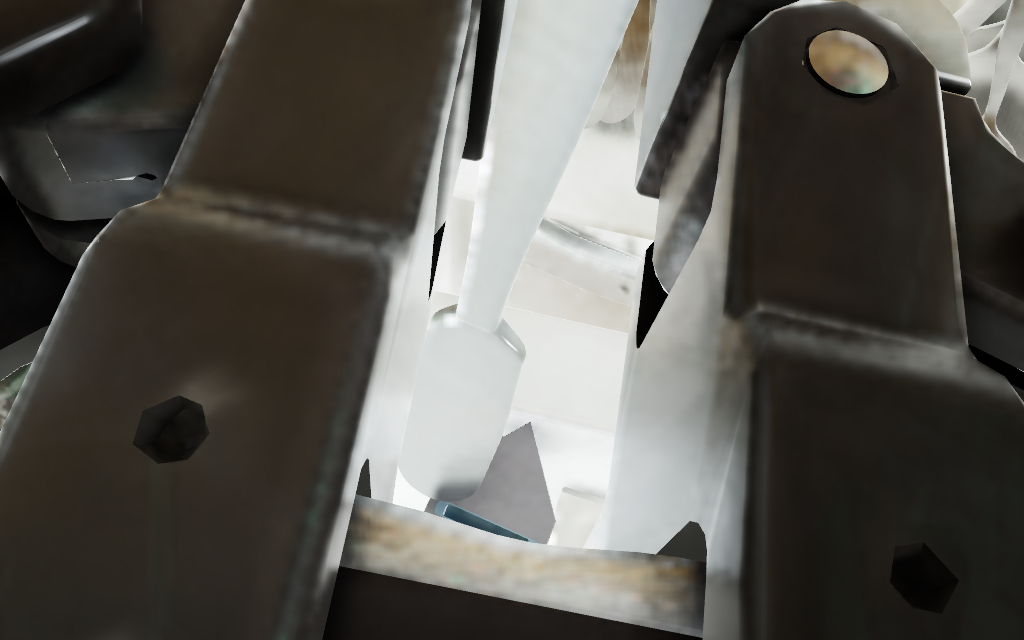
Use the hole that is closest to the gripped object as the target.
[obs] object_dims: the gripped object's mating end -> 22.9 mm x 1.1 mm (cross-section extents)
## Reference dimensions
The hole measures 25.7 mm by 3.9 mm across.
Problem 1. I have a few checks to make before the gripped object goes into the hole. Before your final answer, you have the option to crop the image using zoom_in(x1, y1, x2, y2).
zoom_in(270, 300, 610, 640)
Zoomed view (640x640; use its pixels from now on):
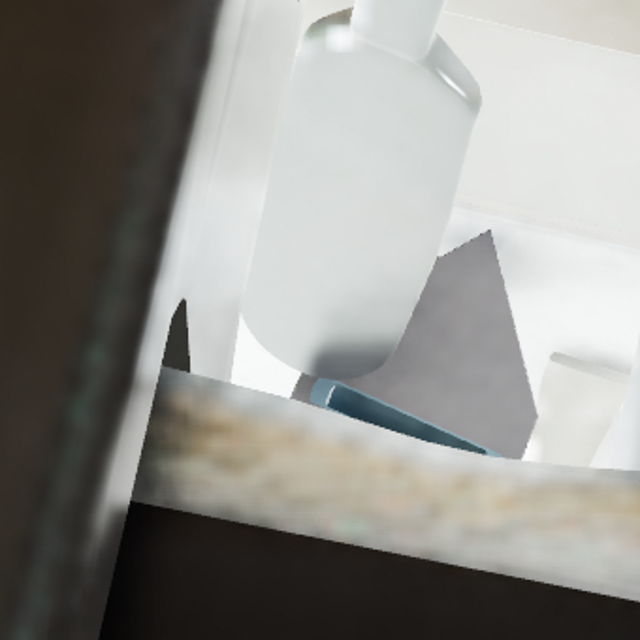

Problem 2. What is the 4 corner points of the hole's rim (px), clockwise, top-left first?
[334, 382], [489, 451], [479, 475], [323, 404]

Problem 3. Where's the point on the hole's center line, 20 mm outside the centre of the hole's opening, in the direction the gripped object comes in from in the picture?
[427, 388]

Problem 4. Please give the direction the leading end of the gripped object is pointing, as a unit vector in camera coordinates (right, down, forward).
[-0.18, 0.49, 0.85]

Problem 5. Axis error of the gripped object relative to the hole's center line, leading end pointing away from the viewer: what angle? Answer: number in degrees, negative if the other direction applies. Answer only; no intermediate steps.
-1

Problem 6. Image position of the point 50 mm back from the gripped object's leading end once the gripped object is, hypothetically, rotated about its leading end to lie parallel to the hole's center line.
[338, 242]

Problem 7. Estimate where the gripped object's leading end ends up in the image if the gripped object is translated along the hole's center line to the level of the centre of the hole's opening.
[297, 381]

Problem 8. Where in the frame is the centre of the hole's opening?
[406, 428]

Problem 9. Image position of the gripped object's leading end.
[300, 369]

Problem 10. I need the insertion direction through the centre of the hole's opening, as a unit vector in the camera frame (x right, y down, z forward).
[-0.17, 0.48, 0.86]
